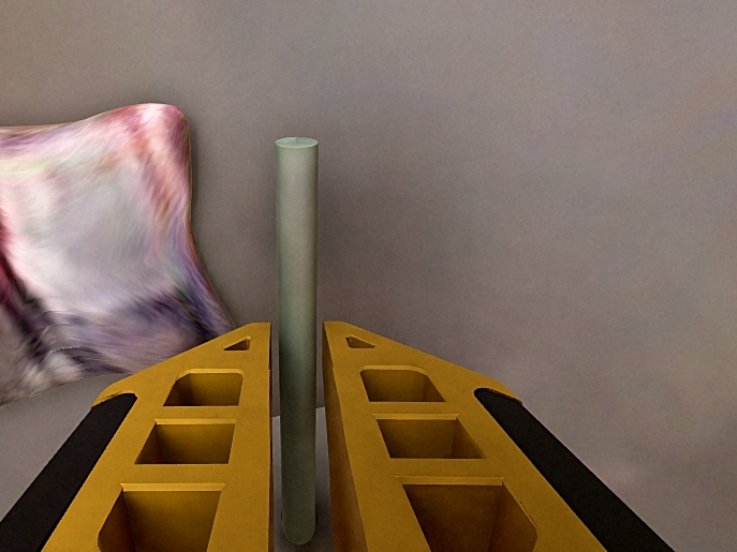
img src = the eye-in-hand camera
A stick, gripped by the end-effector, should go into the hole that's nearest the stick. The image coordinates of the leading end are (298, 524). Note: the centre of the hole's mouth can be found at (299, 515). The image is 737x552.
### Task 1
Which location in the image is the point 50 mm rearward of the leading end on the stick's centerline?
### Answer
(297, 353)

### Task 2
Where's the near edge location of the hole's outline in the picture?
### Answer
(300, 539)

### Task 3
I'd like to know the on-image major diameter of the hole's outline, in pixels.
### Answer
46 px

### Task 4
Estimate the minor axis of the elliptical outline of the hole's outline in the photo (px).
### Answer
38 px

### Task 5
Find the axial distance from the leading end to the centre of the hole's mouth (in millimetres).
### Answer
3.4 mm

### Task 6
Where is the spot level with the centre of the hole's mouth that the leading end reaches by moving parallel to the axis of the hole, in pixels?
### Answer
(298, 533)

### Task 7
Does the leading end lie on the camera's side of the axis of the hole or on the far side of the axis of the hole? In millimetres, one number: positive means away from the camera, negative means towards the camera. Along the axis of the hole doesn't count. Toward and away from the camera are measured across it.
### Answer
-3.7

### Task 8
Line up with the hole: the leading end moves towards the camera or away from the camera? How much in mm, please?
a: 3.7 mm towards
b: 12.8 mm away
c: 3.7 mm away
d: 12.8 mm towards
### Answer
c

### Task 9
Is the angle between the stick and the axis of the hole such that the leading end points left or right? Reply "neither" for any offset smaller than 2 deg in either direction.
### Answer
neither

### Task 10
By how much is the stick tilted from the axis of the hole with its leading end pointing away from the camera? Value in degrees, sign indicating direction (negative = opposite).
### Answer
-5

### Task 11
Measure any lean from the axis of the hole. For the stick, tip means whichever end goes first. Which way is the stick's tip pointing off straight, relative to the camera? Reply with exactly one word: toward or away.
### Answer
toward

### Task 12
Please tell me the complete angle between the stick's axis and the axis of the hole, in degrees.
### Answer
5 deg
